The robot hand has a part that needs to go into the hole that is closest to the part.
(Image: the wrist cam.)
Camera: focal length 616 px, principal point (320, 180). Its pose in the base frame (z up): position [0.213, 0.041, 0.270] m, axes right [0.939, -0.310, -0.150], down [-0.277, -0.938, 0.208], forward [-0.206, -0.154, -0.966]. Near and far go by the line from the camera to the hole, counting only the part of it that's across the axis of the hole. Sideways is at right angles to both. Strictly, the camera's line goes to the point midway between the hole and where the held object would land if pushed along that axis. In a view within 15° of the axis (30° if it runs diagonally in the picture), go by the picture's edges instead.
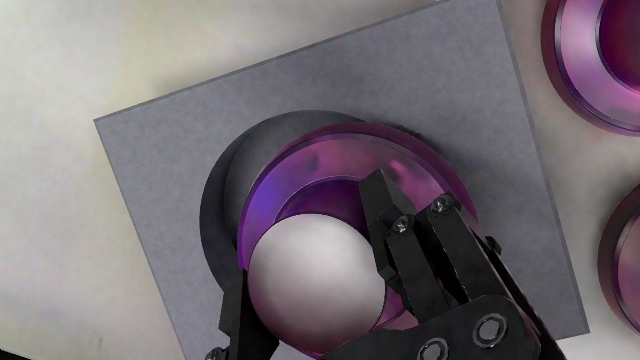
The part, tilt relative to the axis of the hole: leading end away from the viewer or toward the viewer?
Away
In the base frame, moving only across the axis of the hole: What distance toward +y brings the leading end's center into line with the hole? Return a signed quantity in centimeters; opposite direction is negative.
0.68
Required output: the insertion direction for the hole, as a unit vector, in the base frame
[0.00, 0.00, -1.00]
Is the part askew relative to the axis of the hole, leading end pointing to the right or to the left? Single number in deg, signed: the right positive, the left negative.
9
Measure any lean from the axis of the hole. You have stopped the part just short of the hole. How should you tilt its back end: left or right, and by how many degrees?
Right, 9°
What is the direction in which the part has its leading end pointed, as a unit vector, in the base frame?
[0.09, -0.14, -0.99]
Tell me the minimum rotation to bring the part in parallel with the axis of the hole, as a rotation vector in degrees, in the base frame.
[8, 5, 0]
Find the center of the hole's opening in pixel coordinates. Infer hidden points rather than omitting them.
(315, 230)
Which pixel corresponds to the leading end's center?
(354, 246)
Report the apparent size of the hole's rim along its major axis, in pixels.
242
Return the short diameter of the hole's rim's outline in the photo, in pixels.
228
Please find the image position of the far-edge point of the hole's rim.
(273, 331)
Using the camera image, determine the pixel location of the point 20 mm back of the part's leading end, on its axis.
(339, 260)
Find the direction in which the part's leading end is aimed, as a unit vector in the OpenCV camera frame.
[0.27, -0.10, 0.96]
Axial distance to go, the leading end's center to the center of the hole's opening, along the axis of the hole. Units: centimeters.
0.65 cm
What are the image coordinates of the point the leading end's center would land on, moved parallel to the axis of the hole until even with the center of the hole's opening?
(356, 240)
